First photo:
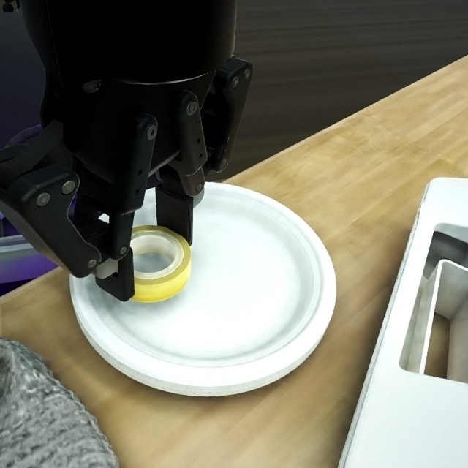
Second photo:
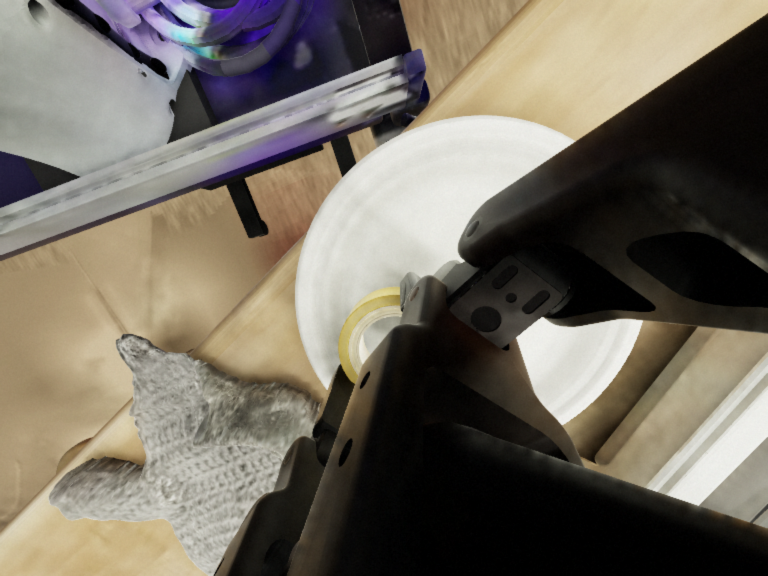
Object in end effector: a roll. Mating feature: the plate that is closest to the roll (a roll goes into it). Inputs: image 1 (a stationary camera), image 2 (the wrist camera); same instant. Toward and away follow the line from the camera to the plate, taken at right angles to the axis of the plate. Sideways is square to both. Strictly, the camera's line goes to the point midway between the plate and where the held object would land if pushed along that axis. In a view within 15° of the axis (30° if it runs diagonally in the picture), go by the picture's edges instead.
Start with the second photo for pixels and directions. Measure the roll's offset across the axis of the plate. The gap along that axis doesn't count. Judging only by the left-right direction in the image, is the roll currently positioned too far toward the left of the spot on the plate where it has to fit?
Yes
